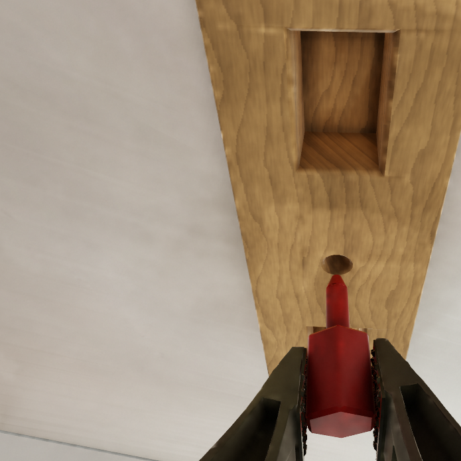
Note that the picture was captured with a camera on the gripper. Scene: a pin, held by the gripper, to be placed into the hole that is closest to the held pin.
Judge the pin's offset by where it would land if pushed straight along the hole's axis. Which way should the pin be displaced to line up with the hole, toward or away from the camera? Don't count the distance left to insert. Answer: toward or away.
away

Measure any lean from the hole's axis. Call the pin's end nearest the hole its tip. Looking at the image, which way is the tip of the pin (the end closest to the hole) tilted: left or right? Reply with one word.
left

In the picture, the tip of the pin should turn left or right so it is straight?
right

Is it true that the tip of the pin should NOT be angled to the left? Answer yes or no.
yes
